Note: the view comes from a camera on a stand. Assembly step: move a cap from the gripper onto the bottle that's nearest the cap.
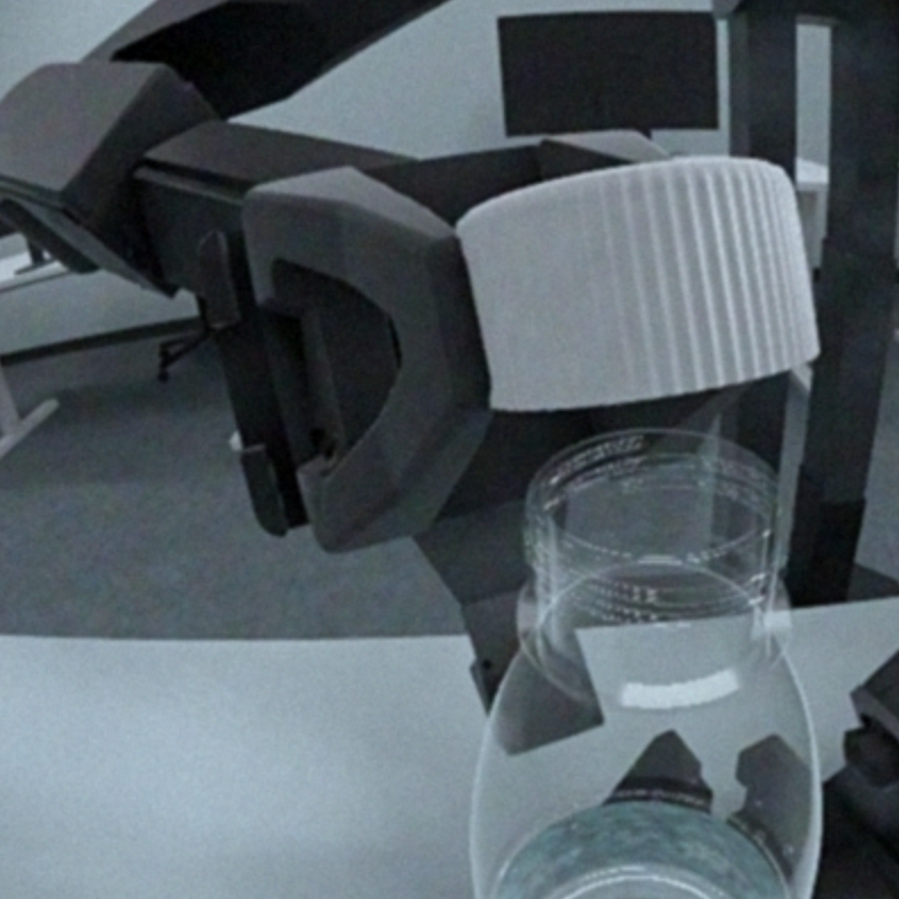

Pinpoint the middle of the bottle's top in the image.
[656, 486]
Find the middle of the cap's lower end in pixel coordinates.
[650, 370]
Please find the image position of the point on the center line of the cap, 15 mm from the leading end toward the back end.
[623, 211]
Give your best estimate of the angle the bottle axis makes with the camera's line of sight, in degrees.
59 degrees
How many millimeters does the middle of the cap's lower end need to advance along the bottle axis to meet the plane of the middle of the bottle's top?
14 mm
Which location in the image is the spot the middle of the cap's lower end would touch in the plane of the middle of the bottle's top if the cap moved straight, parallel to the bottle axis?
[650, 496]
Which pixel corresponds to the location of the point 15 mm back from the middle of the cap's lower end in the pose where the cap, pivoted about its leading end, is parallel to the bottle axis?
[647, 211]
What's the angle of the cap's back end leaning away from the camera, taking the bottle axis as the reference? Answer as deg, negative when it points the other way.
+15
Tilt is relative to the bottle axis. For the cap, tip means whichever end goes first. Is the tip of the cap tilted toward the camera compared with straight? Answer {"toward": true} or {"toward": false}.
{"toward": true}
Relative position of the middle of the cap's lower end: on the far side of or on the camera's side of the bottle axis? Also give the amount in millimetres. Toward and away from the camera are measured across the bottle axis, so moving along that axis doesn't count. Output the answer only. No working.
camera's side, 2 mm
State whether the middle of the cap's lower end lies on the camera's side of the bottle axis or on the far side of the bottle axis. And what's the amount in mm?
camera's side, 2 mm
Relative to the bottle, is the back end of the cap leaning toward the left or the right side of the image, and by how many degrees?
Toward the left side, 9 degrees
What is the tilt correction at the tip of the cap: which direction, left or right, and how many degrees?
Left, 9°
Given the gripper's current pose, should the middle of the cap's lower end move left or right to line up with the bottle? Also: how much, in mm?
right, 1 mm
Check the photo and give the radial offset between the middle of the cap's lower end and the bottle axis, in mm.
2 mm
